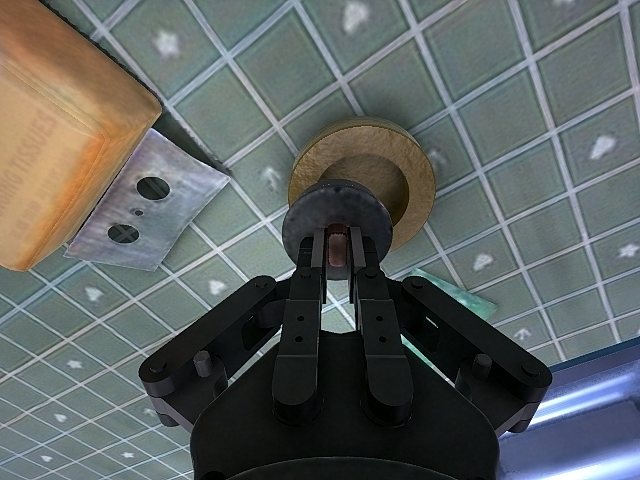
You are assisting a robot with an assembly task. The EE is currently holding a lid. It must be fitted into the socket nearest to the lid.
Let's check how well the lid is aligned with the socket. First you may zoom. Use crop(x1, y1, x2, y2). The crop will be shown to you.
crop(190, 40, 480, 330)
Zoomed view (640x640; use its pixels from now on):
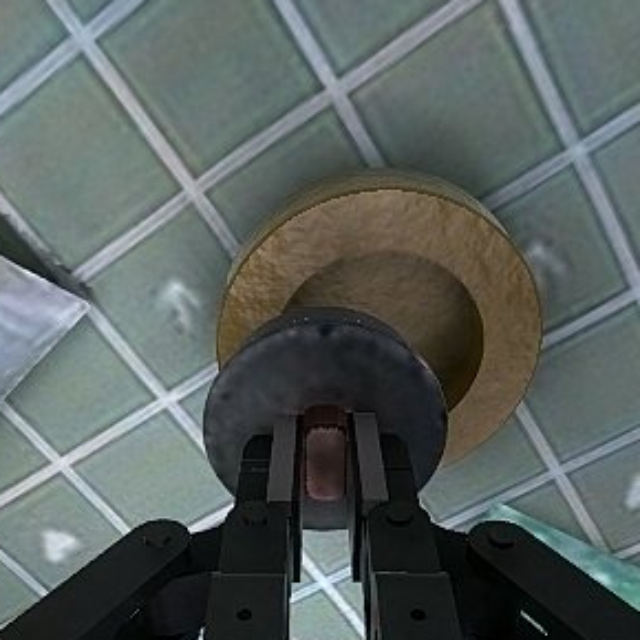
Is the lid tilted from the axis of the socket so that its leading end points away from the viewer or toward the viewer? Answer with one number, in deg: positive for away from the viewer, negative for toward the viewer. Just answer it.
0
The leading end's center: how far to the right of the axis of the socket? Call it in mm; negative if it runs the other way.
-16.7
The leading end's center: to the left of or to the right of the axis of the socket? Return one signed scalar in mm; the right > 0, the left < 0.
-16.7
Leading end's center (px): (323, 402)
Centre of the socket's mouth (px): (378, 352)
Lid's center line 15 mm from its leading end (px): (324, 431)
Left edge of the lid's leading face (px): (222, 414)
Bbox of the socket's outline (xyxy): [273, 250, 484, 440]
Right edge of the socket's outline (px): (484, 338)
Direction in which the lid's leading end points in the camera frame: [0.02, -0.54, 0.84]
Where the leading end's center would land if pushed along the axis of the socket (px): (321, 356)
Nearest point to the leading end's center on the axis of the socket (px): (386, 397)
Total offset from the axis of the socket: 16.8 mm
